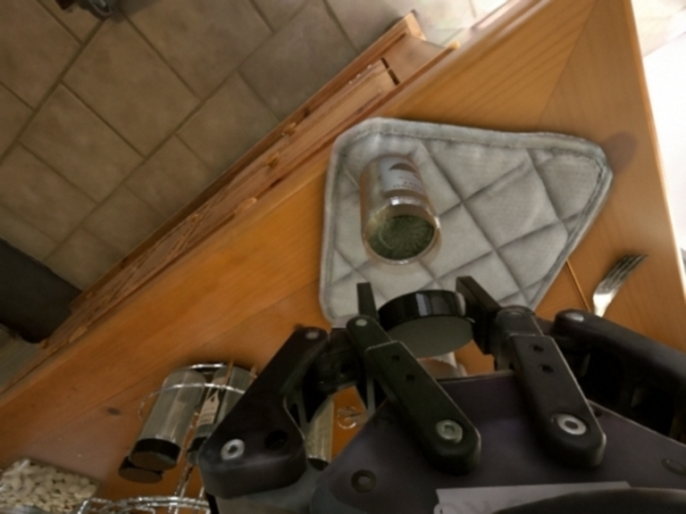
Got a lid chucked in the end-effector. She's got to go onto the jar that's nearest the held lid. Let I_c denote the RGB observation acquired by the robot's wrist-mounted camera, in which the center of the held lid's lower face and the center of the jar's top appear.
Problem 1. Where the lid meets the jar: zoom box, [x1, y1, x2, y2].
[320, 180, 550, 410]
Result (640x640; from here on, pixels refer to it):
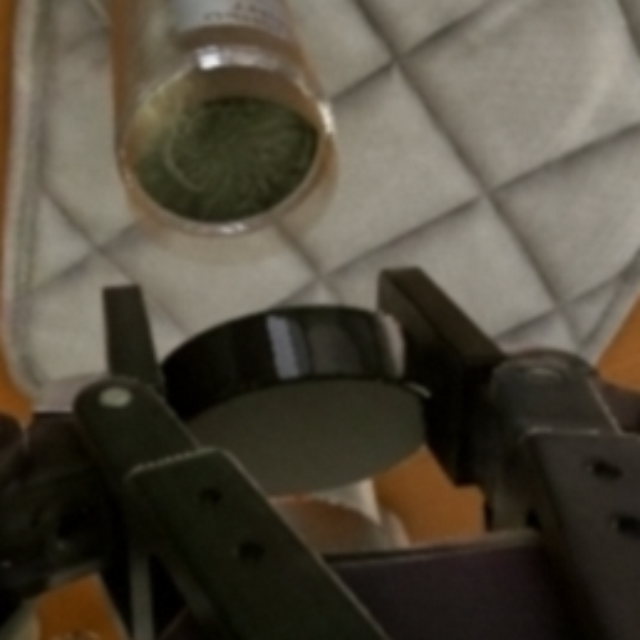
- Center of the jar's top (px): (230, 184)
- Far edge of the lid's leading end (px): (292, 433)
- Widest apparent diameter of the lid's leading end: 273 px
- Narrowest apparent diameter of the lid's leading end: 127 px
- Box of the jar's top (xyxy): [125, 91, 339, 266]
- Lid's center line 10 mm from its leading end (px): (293, 432)
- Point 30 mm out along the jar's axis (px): (252, 289)
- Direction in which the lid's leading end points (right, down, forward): [-0.05, -0.77, 0.63]
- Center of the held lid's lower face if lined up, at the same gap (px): (257, 309)
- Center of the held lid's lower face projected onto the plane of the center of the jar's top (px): (252, 248)
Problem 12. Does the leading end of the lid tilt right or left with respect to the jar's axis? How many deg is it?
0 degrees
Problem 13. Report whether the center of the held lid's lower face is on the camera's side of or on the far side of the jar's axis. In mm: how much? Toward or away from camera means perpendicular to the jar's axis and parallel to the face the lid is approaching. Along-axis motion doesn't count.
Far side, 16 mm
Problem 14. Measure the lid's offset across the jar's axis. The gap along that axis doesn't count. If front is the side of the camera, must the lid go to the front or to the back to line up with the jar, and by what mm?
To the front, 16 mm.
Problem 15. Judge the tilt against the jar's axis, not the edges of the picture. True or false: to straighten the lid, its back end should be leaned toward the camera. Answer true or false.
true
